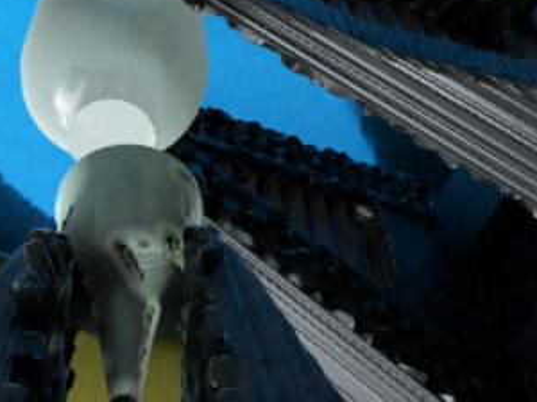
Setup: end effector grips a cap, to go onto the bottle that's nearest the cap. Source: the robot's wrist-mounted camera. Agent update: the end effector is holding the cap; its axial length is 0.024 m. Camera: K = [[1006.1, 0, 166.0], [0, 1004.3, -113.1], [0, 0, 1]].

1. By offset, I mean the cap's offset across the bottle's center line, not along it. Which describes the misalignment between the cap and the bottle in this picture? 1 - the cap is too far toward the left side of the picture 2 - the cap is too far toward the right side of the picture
2
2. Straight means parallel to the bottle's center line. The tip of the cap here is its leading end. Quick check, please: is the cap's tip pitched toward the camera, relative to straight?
Yes
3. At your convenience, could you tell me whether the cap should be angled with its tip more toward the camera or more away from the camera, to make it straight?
Away
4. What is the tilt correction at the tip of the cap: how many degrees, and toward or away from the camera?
7.7° away from the camera
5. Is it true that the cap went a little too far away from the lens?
No
